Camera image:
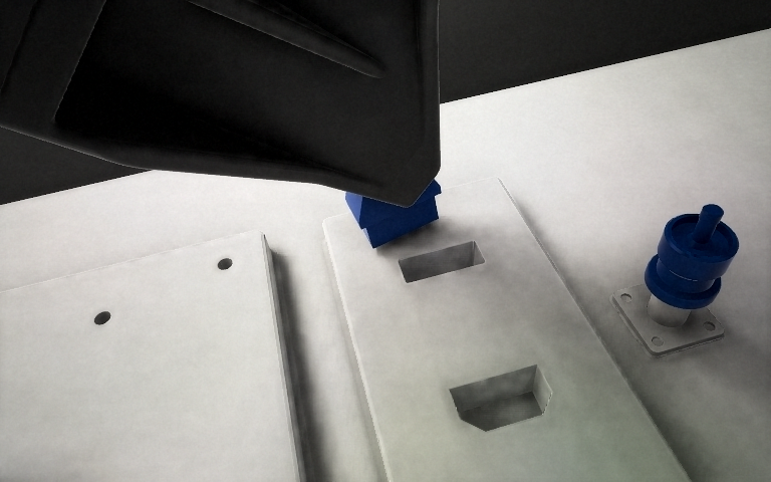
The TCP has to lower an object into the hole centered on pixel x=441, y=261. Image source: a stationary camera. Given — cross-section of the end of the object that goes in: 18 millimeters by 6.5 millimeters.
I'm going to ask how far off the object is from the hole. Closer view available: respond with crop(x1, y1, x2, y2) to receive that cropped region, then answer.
crop(320, 90, 580, 350)
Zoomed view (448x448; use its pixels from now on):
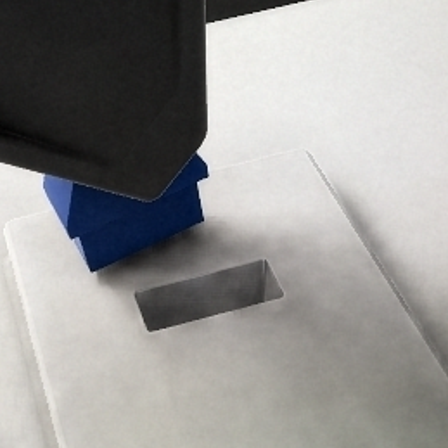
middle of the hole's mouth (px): (208, 294)
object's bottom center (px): (139, 232)
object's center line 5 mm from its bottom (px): (132, 209)
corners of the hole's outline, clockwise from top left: (133, 292), (265, 258), (285, 296), (148, 332)
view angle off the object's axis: 42 degrees
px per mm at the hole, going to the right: 7.2
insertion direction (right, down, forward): [0.09, 0.68, 0.72]
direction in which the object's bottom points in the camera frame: [0.20, 0.63, 0.75]
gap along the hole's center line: 2.5 mm
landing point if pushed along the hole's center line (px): (140, 244)

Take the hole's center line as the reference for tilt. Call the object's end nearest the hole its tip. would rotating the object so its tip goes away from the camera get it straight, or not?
no

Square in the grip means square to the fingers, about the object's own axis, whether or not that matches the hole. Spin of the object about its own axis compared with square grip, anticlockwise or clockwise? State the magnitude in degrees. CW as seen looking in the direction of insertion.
0 degrees

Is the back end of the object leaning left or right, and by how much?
Left, 6°

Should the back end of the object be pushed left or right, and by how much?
Right, 6°

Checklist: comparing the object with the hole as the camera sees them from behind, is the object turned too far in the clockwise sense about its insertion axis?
No

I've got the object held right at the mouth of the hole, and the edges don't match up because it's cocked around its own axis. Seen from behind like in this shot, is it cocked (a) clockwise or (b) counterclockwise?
b

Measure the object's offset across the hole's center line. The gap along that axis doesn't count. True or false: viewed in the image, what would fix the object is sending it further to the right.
True

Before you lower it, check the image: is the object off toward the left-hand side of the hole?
Yes

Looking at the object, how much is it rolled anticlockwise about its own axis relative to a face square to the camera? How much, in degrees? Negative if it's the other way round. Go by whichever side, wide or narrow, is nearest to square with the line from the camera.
13

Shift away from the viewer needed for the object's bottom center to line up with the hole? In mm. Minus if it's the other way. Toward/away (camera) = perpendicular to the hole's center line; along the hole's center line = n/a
-10.5

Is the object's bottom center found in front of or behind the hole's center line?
behind
